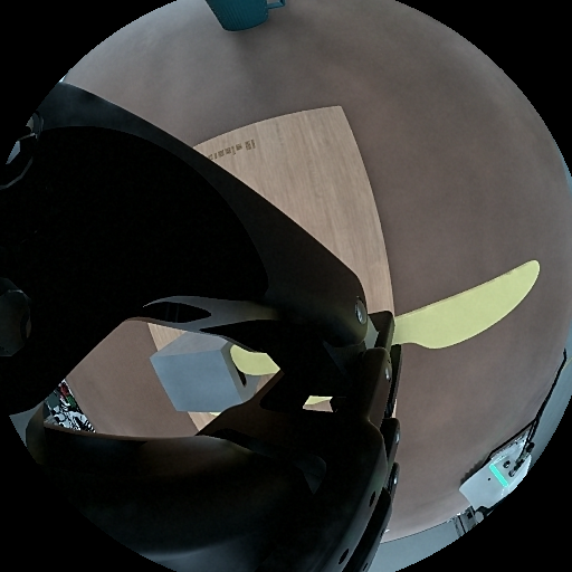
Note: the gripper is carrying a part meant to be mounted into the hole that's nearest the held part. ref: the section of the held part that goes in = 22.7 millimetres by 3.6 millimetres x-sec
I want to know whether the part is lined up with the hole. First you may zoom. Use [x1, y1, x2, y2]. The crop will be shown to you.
[190, 300, 310, 420]
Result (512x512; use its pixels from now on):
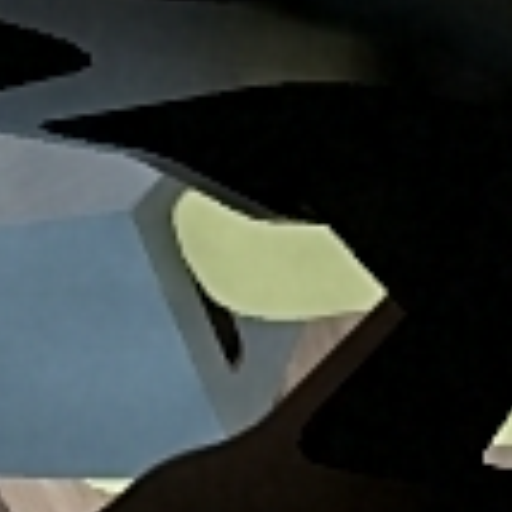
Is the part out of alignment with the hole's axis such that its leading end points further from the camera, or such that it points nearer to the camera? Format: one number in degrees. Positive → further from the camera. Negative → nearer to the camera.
16
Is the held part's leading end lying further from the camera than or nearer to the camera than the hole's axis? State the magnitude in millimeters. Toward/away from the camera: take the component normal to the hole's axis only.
Nearer, 8 mm
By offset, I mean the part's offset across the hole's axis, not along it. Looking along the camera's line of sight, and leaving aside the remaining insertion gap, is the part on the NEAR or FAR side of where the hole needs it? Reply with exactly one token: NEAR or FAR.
NEAR
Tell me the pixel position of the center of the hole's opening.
[208, 287]
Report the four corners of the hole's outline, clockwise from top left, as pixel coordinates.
[187, 201], [243, 344], [230, 370], [171, 221]
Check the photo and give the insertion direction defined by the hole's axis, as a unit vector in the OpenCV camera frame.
[-0.96, 0.23, 0.15]
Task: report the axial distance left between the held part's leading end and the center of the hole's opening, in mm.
2 mm
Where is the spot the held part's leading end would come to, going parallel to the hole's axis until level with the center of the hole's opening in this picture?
[178, 258]
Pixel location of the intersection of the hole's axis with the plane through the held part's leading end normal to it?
[218, 286]
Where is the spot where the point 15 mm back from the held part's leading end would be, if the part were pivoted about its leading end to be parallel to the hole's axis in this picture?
[287, 243]
